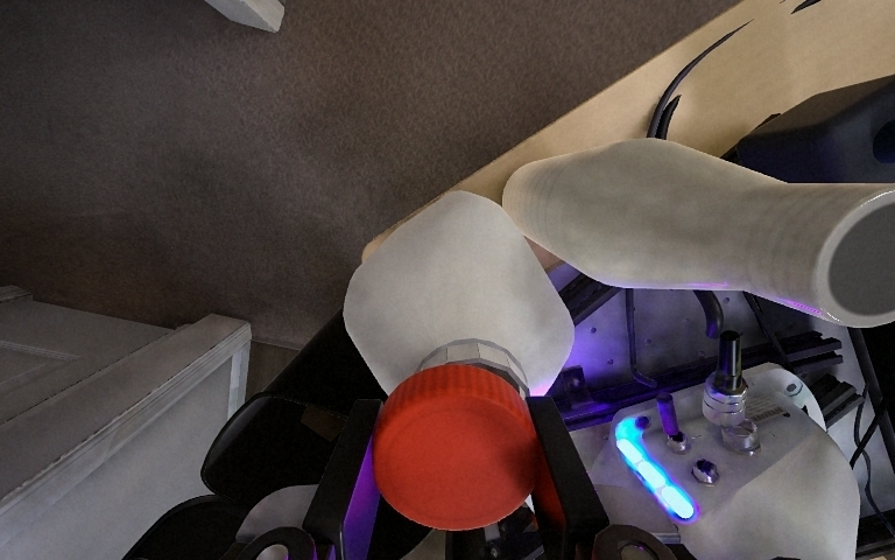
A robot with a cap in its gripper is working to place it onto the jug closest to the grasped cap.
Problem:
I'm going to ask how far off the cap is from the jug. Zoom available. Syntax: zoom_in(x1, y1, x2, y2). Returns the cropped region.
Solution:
zoom_in(320, 260, 580, 520)
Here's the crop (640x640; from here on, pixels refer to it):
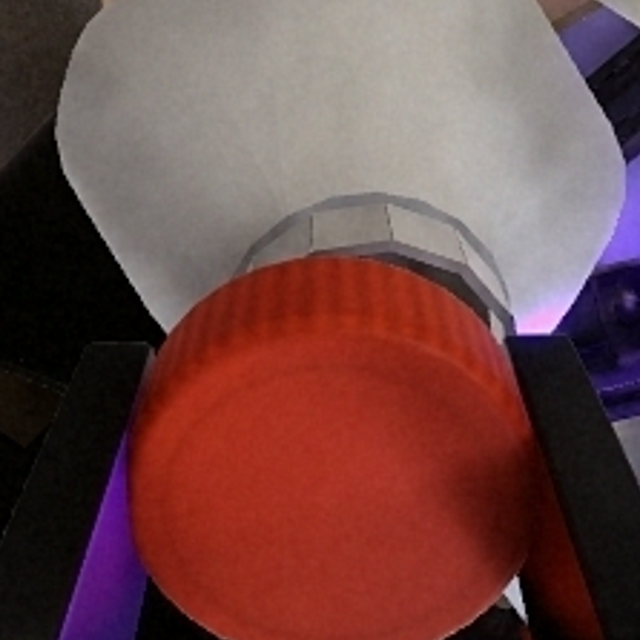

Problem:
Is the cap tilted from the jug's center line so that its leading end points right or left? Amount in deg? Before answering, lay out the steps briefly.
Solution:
Leading end at (330, 415)
10 mm back along its center line: (331, 486)
If it were straight, that would be at (334, 485)
The difference has a component of 2.7 px left
At about 10.39 px/mm, that's 2.7 / 10.39 = 0.3 mm
Its rear end leans asin(0.3 / 10) = 2° that way, so its leading end points right
Final answer: right, 2°
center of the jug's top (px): (374, 376)
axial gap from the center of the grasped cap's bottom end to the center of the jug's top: 5.8 mm
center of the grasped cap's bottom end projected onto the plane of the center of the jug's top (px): (329, 380)
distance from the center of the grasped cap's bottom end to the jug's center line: 5.2 mm
